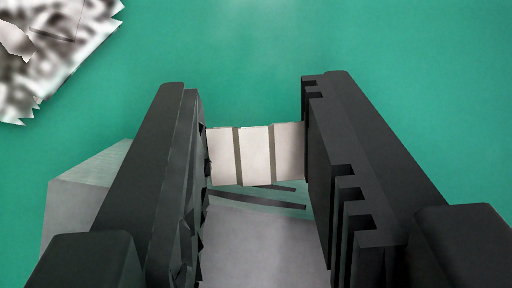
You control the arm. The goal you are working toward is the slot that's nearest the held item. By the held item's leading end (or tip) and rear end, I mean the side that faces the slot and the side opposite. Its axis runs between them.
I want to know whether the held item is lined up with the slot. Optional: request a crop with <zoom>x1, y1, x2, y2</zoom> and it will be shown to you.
<zoom>180, 50, 370, 240</zoom>
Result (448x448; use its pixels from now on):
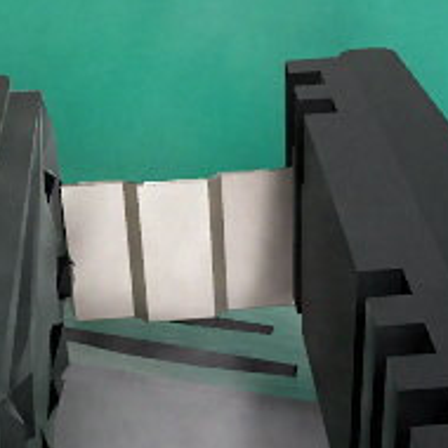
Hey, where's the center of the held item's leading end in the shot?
(191, 309)
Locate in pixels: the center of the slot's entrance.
(174, 353)
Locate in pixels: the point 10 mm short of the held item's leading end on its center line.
(182, 176)
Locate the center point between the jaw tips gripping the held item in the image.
(181, 172)
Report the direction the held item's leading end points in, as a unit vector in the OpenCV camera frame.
[0.06, 0.91, 0.40]
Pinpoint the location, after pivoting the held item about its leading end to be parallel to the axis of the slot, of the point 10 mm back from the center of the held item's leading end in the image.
(218, 169)
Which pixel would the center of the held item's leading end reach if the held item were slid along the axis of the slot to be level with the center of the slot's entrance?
(182, 356)
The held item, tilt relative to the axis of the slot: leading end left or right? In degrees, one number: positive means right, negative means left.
12.9
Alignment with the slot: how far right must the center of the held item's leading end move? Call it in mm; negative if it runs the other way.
-0.6
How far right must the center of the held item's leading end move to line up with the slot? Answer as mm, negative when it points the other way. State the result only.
-0.6
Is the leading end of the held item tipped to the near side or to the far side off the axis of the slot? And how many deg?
Far side, 16.8°
